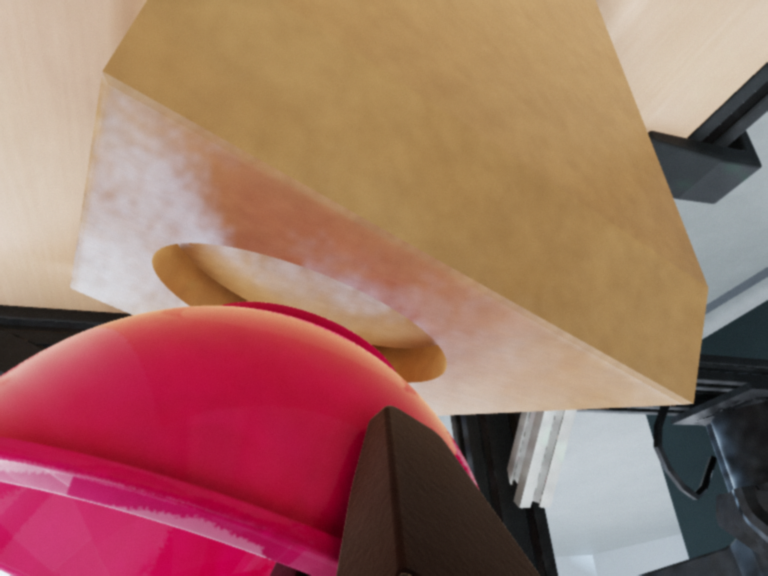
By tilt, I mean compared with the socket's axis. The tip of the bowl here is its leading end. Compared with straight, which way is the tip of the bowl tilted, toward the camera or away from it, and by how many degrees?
Away from the camera, 16°

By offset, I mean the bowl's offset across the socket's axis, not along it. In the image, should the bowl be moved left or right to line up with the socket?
Left
